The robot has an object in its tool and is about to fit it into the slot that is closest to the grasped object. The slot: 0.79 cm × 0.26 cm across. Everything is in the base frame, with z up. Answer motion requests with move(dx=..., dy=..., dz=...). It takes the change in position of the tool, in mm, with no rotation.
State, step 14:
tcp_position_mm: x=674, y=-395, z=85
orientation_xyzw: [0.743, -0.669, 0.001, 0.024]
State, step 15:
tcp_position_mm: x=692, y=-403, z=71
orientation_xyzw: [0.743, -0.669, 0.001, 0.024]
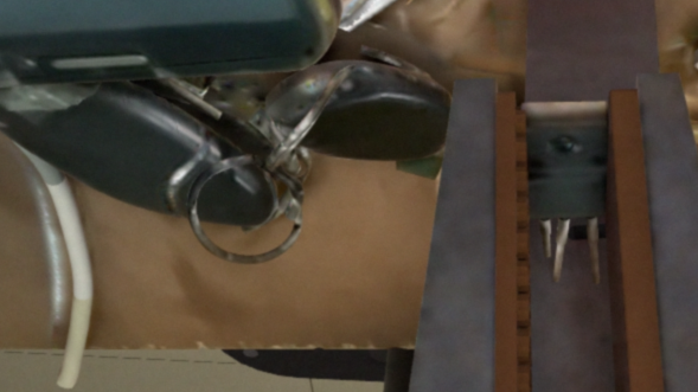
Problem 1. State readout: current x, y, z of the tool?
x=692, y=-403, z=71

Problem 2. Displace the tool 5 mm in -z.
move(dx=0, dy=0, dz=-5)
